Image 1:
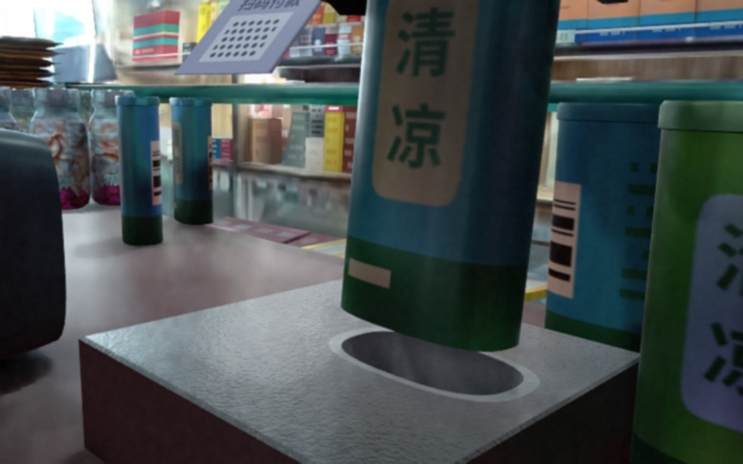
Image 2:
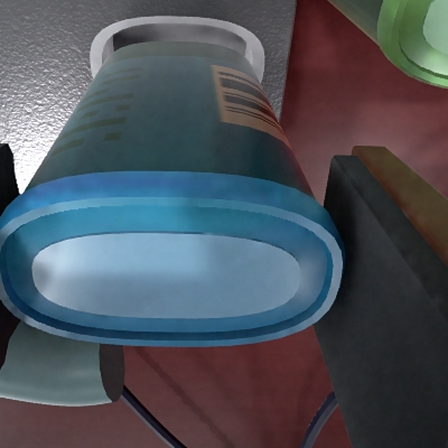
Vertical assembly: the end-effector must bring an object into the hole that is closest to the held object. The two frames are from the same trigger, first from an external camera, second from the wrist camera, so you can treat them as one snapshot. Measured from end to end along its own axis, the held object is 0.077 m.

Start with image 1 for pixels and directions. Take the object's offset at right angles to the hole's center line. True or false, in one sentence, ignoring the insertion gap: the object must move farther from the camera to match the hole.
True, it must move farther from the camera.
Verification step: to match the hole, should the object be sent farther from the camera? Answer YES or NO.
YES
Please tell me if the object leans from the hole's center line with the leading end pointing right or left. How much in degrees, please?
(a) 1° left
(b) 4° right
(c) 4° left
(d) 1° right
c
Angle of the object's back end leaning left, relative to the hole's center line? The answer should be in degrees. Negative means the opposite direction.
-4
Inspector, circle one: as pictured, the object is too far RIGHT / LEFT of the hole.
Left
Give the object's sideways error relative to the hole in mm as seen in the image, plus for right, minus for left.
-1 mm
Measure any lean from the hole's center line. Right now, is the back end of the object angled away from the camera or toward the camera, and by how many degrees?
Away from the camera, 3 degrees
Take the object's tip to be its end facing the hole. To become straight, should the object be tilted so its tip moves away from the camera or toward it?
It should be tilted so its tip moves away from the camera.
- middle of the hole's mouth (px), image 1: (427, 359)
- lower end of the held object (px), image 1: (424, 322)
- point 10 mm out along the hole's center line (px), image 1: (429, 311)
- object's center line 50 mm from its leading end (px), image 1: (451, 63)
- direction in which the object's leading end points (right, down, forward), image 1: [-0.09, 0.99, 0.14]
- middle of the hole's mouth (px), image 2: (177, 65)
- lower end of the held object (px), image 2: (177, 83)
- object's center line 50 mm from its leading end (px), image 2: (172, 170)
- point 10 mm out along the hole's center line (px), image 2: (175, 79)
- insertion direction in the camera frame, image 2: [0.03, -0.53, 0.85]
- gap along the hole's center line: 8 mm
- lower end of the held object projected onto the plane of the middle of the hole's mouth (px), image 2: (178, 72)
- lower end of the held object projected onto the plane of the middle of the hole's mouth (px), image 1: (423, 362)
